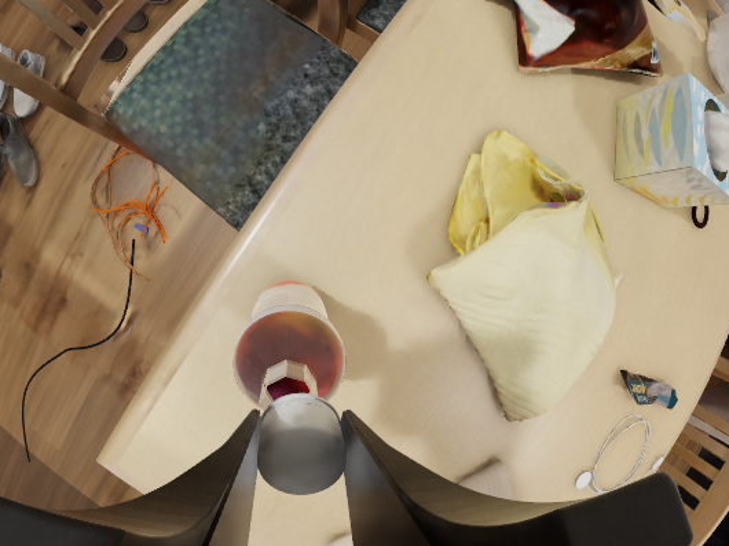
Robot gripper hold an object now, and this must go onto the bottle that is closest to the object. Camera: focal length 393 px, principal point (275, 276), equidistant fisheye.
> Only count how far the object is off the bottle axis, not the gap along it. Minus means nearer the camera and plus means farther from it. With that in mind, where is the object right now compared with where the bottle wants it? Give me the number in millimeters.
+2.5 mm
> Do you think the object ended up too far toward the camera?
No
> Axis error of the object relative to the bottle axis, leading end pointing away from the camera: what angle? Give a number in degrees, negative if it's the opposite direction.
-4
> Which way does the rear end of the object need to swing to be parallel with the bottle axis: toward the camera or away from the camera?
toward
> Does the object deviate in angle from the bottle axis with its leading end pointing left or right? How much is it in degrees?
0°
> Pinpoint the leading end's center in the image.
(300, 428)
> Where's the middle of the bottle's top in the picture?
(288, 400)
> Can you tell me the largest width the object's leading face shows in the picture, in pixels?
82 px
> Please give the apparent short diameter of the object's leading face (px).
68 px
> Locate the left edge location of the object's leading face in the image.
(258, 428)
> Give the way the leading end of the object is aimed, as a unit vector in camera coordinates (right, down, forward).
[0.04, -0.17, 0.99]
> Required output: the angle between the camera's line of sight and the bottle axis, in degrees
24°
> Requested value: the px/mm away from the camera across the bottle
2.1
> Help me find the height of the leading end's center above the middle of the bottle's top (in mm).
21.9 mm
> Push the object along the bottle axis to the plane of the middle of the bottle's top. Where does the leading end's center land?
(299, 405)
